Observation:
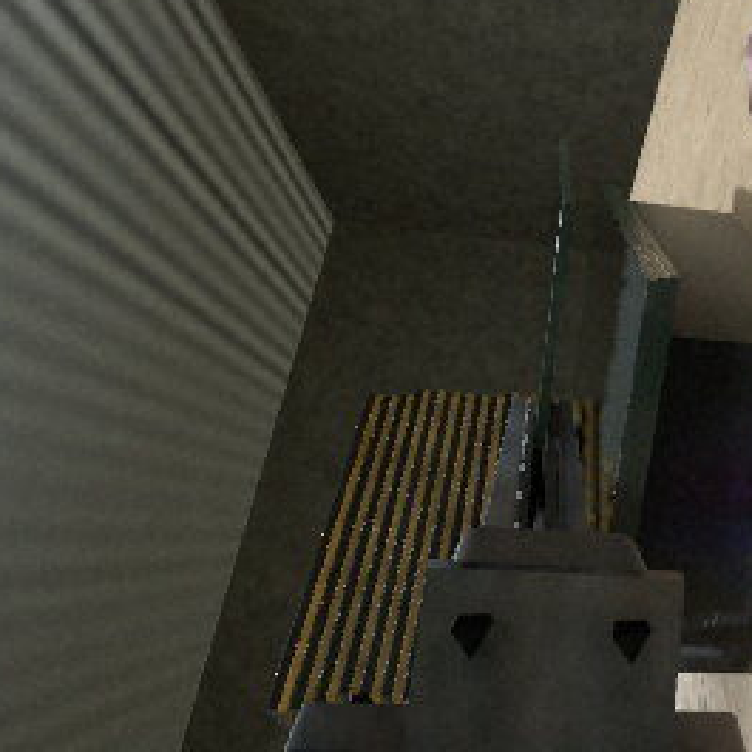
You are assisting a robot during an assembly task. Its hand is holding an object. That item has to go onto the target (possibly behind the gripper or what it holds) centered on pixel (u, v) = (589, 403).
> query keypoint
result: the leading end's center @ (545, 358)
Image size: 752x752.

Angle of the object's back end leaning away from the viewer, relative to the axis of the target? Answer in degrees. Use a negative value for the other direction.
0

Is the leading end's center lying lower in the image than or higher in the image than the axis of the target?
higher

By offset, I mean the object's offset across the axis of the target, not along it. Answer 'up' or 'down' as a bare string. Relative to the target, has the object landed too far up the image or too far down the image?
up

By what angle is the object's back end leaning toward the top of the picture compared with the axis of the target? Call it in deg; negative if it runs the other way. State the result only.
0

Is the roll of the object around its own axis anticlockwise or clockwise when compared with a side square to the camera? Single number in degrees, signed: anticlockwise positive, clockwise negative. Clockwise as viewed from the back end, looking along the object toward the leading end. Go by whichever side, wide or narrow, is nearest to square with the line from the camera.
-27

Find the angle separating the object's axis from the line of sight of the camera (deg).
88

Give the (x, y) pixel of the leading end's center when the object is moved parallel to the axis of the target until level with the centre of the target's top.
(596, 362)
